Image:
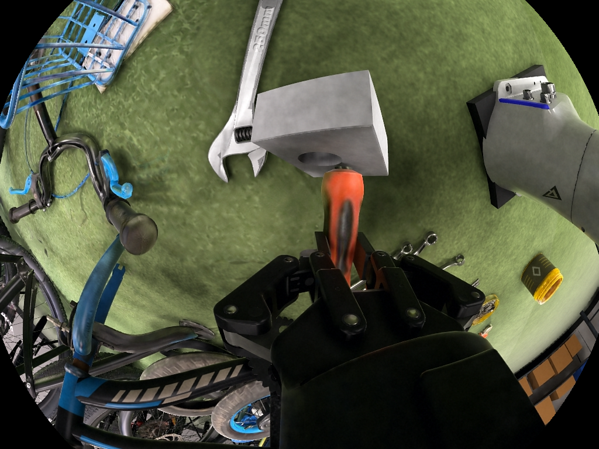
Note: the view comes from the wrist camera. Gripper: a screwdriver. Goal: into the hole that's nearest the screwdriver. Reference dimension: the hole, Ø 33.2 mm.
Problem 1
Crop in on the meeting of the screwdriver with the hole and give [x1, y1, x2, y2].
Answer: [240, 110, 430, 300]
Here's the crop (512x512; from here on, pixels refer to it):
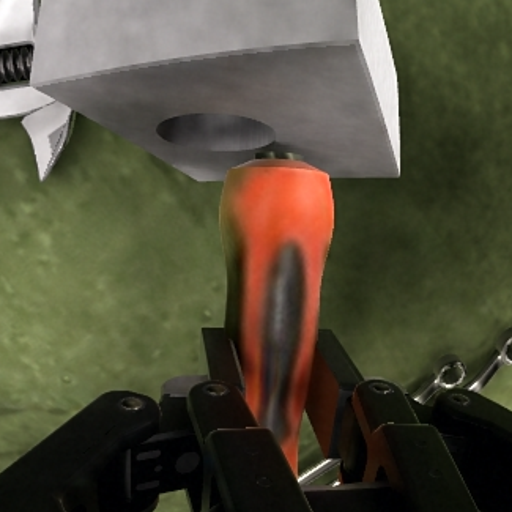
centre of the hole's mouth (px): (216, 133)
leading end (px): (278, 155)
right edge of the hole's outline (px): (276, 136)
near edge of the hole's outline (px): (213, 113)
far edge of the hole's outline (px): (218, 150)
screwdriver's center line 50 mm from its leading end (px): (270, 333)
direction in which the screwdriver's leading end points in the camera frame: [0.03, -0.99, -0.13]
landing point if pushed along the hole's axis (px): (278, 140)
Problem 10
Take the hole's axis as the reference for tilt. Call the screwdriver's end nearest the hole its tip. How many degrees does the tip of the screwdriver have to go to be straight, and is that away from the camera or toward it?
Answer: 8°, away from the camera
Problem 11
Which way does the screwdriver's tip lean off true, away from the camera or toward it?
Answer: Toward
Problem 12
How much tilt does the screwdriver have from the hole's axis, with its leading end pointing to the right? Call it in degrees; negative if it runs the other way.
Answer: 0
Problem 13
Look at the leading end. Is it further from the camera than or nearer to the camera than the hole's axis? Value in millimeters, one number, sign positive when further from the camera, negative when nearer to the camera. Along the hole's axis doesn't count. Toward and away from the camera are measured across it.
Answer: 3.6
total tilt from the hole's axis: 8°
